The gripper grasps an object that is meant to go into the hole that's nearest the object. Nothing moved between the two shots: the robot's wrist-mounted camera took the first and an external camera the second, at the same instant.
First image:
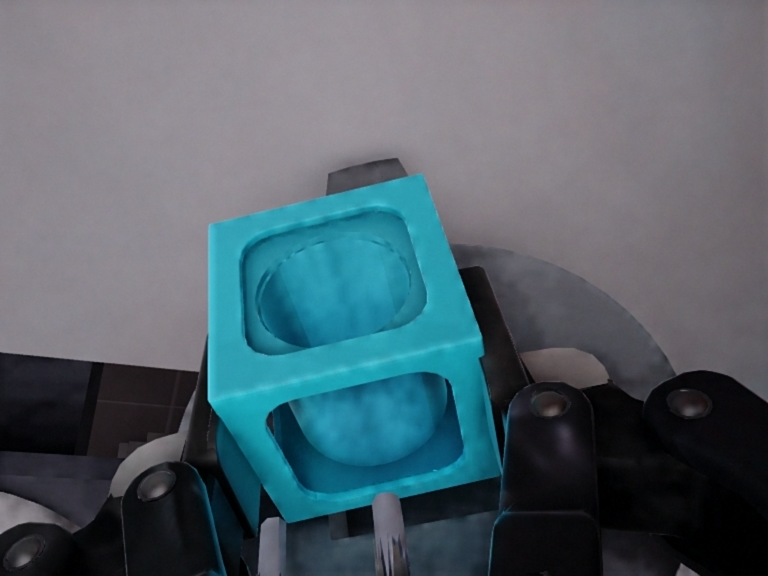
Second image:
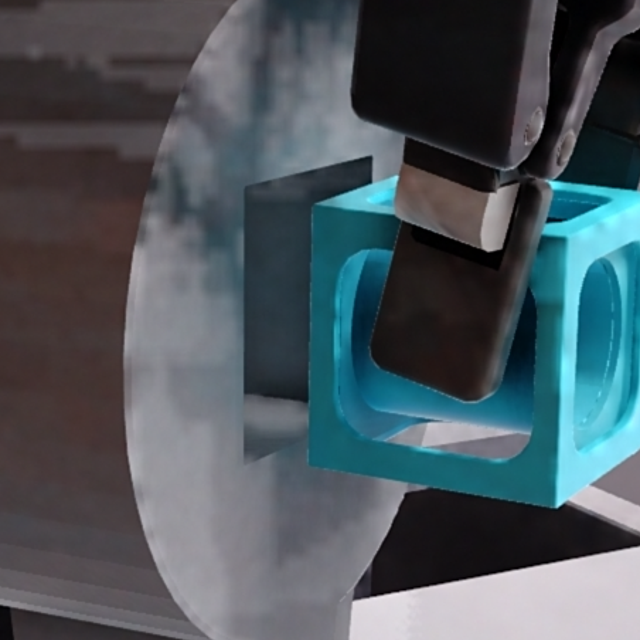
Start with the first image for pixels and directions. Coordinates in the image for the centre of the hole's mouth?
(420, 424)
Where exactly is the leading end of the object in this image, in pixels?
(375, 410)
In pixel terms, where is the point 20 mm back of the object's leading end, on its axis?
(356, 356)
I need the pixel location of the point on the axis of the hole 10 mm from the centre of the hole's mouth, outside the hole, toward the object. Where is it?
(414, 400)
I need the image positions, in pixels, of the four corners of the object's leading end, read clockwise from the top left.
(272, 357), (447, 311), (501, 476), (287, 531)
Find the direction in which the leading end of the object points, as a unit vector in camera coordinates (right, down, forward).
[0.18, 0.67, 0.71]
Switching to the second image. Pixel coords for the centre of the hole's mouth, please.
(310, 305)
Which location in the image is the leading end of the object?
(366, 311)
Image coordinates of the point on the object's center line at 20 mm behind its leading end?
(473, 326)
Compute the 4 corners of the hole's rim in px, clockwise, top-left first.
(244, 186), (373, 146), (369, 410), (243, 475)
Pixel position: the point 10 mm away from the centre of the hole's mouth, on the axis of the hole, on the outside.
(363, 311)
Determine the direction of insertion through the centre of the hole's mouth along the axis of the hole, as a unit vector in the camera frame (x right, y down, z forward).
[-0.90, -0.11, 0.42]
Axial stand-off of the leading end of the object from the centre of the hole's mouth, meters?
0.0061 m
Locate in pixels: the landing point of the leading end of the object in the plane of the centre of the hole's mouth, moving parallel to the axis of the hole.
(334, 307)
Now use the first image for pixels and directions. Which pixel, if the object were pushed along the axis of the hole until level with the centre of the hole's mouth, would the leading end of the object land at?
(380, 425)
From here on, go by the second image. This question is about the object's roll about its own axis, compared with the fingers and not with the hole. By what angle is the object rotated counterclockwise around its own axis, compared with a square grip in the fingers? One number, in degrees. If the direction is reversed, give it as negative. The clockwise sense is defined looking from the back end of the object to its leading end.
2
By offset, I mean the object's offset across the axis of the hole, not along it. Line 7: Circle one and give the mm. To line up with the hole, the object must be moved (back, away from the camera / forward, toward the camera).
Forward, toward the camera, 9.3 mm
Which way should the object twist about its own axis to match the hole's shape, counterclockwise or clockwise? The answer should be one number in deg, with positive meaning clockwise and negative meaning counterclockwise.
1
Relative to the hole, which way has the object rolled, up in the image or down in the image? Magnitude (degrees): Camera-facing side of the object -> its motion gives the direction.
1 degree down
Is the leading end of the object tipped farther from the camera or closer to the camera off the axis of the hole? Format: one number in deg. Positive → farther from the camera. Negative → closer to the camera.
-2
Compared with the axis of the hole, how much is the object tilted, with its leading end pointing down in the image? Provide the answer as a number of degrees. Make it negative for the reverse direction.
-1
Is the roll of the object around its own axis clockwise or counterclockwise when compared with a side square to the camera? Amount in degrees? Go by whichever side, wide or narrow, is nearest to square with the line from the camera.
16 degrees counterclockwise
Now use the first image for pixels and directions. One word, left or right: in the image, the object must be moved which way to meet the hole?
right
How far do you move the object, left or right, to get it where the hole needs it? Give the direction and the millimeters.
8.9 mm right
